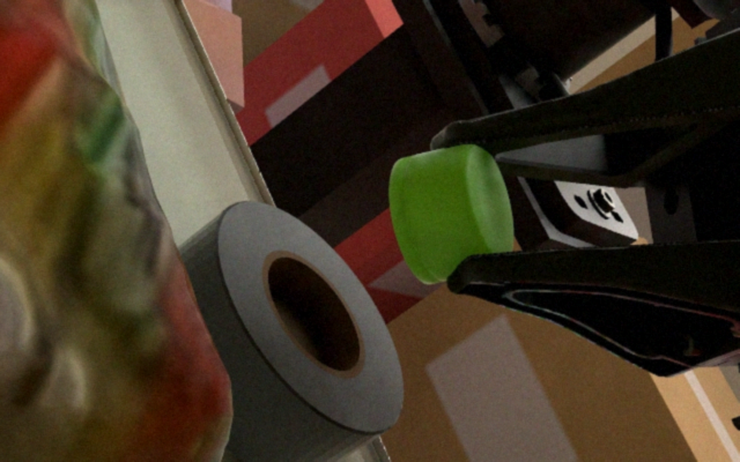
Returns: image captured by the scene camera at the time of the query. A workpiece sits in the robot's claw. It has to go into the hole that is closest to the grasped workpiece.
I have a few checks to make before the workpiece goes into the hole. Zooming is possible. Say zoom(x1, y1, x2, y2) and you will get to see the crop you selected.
zoom(250, 30, 660, 440)
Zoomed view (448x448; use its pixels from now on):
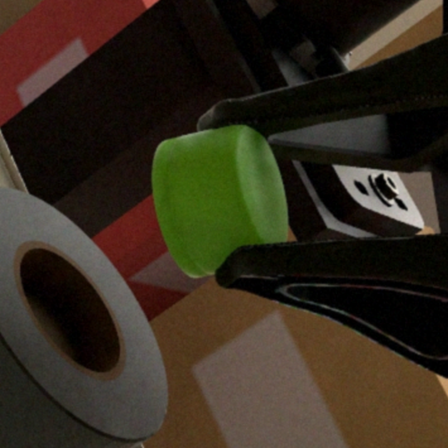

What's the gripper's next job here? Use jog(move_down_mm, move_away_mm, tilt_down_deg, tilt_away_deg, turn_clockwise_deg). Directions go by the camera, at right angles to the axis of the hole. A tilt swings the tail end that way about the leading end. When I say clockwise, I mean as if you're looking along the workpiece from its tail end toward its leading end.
jog(3.7, 2.9, -21, 2, 0)

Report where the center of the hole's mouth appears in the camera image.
[71, 309]

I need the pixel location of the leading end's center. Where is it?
[180, 209]

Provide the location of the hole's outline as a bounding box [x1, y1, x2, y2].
[20, 248, 120, 372]

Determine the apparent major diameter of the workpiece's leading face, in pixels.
141 px

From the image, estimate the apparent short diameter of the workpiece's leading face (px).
51 px

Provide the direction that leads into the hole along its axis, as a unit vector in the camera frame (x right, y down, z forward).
[-0.74, 0.55, 0.39]

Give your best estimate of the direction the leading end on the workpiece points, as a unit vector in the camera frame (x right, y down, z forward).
[-0.89, 0.21, 0.40]

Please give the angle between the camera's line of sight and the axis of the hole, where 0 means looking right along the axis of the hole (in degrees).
64 deg

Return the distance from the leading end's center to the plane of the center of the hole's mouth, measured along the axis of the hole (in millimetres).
36.0 mm

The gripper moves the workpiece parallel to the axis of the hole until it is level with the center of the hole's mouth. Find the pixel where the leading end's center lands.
[56, 299]

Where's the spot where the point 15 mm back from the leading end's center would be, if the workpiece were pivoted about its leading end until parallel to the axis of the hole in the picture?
[235, 169]
